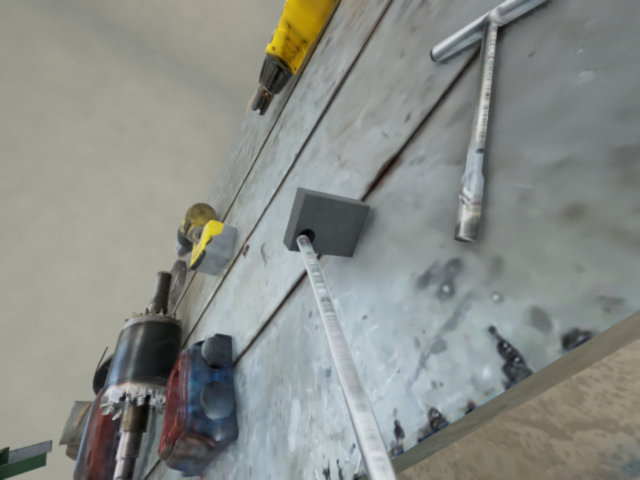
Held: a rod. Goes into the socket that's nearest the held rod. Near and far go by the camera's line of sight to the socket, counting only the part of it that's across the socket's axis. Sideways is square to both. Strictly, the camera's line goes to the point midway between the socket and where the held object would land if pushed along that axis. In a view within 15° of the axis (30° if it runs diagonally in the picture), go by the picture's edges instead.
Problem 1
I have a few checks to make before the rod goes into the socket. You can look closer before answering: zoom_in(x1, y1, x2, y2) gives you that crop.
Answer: zoom_in(260, 210, 360, 310)
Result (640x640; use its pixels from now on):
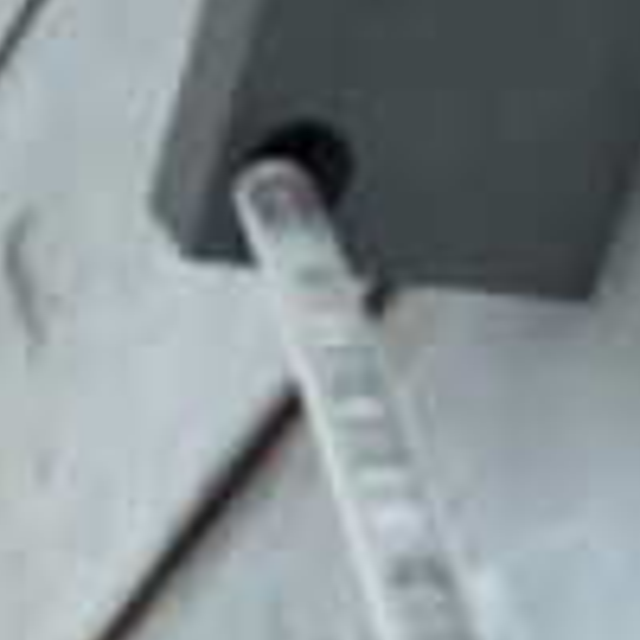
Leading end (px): [272, 192]
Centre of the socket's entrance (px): [297, 178]
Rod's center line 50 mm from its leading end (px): [341, 419]
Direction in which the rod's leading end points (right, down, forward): [-0.19, -0.47, 0.86]
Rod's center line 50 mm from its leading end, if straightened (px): [430, 389]
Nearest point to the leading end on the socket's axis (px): [300, 182]
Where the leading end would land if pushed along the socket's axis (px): [269, 188]

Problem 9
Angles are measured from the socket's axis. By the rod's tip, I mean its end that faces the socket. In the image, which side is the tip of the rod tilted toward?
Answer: Right

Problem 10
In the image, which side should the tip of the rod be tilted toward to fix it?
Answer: Left
